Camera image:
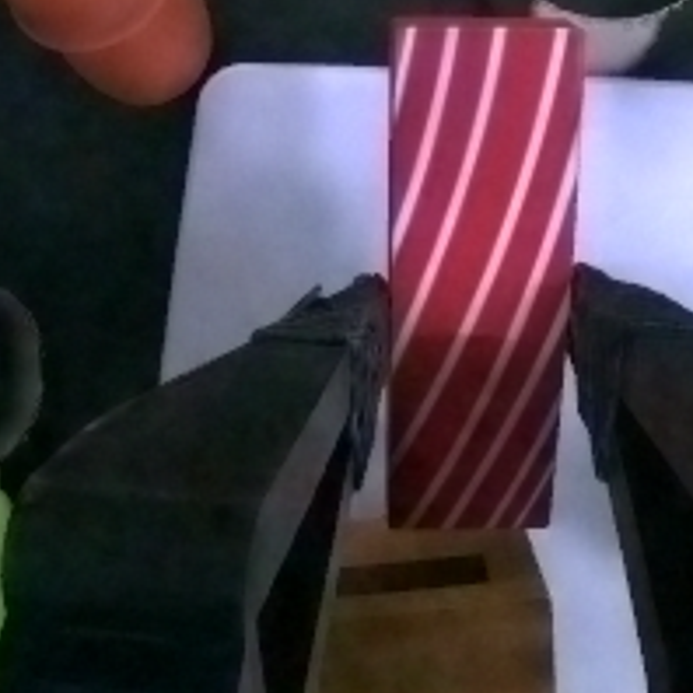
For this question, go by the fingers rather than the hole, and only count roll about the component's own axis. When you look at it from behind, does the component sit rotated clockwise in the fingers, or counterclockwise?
counterclockwise

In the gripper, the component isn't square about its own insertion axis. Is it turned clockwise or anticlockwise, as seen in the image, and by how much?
anticlockwise, 5°

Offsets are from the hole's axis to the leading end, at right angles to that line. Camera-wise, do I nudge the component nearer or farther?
farther

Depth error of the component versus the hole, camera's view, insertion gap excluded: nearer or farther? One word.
nearer

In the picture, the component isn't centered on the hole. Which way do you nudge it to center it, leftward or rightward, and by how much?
Leftward, 10.1 mm

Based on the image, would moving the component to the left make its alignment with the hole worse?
No

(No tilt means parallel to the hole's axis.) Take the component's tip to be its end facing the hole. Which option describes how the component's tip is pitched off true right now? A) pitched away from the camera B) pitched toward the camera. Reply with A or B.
A

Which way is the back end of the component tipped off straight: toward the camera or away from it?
The back end is tipped toward the camera.

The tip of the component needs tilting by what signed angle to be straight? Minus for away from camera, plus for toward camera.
+13°

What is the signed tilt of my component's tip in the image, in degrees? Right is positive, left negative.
-6°
